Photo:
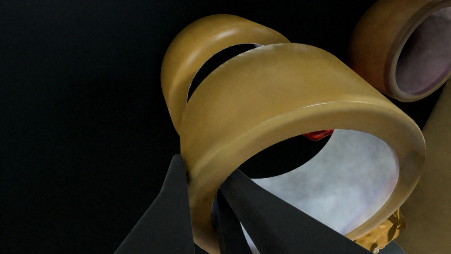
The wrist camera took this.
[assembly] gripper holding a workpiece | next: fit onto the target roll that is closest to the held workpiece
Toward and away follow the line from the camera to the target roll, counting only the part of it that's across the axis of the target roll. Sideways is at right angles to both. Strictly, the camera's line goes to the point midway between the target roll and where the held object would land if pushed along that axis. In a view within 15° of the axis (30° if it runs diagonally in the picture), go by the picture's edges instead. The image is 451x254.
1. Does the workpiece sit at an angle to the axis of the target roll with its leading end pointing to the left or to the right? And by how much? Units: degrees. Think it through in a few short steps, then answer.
Leading end at [270, 130]
30 mm back along its center line: [289, 172]
If it were straight, that would be at [302, 164]
The difference has a component of 14.2 px to the left
At about 2.27 px/mm, that's 14.2 / 2.27 = 6.3 mm
Its rear end leans asin(6.3 / 30) = 12° that way, so its leading end points to the right
So: right, 12°
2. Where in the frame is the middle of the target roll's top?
[242, 100]
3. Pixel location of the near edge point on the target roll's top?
[193, 48]
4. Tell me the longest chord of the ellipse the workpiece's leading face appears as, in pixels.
184 px
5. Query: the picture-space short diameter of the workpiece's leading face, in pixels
138 px
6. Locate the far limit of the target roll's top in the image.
[277, 139]
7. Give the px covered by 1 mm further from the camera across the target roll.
1.3
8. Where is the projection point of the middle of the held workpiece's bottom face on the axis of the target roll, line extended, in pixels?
[270, 131]
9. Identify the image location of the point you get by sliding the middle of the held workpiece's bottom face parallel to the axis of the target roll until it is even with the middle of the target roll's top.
[242, 100]
